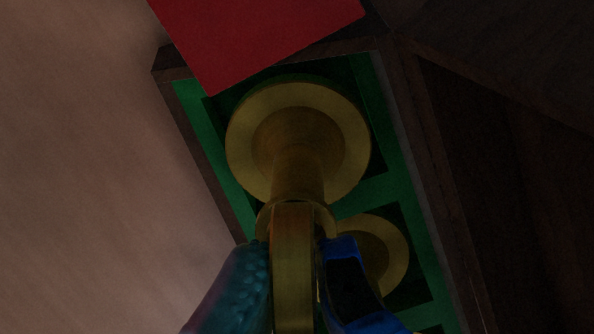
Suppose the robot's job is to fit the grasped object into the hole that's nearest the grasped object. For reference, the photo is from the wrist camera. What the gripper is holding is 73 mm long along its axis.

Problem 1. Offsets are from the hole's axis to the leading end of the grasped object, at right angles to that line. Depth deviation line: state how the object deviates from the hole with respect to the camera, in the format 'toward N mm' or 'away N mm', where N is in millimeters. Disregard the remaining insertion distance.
toward 3 mm
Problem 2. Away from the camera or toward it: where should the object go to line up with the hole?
Away from it
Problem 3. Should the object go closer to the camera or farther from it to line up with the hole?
Farther
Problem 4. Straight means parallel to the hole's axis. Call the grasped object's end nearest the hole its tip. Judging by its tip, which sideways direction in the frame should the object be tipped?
Left
